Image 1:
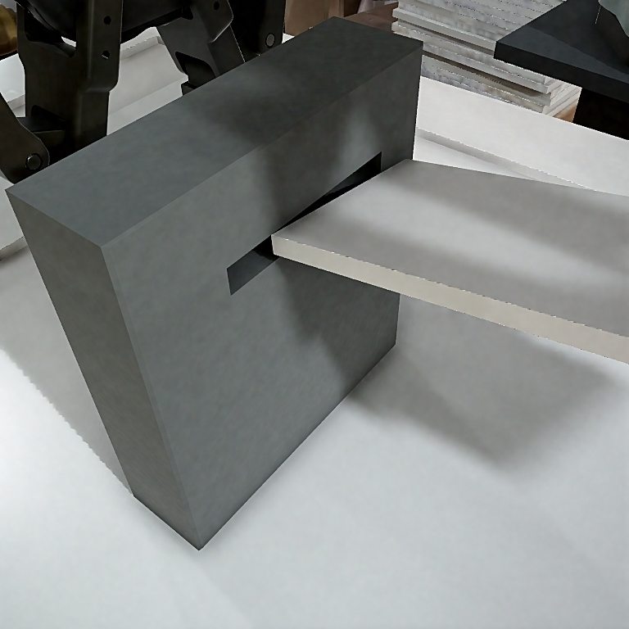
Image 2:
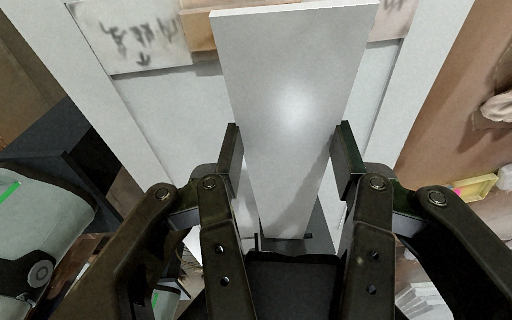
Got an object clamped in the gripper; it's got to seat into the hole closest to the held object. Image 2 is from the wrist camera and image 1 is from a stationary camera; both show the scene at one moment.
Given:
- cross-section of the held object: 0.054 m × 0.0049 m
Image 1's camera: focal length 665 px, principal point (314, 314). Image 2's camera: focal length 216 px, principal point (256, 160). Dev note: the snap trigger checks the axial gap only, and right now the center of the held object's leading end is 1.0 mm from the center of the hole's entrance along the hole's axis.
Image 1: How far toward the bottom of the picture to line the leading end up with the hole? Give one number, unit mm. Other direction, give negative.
+6.7
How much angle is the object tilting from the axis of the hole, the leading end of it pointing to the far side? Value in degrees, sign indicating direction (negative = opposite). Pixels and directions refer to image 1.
+7
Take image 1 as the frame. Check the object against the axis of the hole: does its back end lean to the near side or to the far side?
near side
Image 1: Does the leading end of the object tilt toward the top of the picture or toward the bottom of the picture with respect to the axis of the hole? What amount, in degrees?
8 degrees down
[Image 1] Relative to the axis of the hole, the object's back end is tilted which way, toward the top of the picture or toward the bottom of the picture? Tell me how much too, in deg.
8 degrees up
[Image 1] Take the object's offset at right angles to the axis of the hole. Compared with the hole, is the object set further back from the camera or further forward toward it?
Further back
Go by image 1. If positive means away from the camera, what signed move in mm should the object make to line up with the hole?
-10.1 mm
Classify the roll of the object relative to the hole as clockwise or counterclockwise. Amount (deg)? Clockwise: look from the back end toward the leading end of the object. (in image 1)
8 degrees clockwise
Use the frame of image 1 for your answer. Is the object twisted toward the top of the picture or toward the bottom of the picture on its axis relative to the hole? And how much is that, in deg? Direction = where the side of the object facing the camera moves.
8 degrees up
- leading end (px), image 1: (346, 201)
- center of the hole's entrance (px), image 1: (312, 217)
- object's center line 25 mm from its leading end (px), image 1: (434, 222)
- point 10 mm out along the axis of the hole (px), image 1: (346, 233)
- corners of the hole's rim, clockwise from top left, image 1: (226, 268), (381, 151), (380, 177), (230, 295)
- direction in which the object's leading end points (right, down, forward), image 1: [-0.77, -0.28, 0.58]
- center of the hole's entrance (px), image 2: (292, 237)
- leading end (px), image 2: (283, 236)
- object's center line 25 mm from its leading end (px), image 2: (283, 231)
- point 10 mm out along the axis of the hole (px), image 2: (292, 234)
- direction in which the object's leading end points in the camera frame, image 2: [0.10, 0.55, 0.83]
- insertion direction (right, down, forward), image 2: [0.10, 0.70, 0.70]
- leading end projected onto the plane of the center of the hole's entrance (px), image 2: (283, 237)
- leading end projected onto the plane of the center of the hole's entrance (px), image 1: (342, 200)
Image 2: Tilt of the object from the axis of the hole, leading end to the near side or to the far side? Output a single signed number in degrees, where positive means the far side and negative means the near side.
+11
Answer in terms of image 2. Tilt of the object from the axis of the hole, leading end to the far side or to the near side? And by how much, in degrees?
11 degrees to the far side
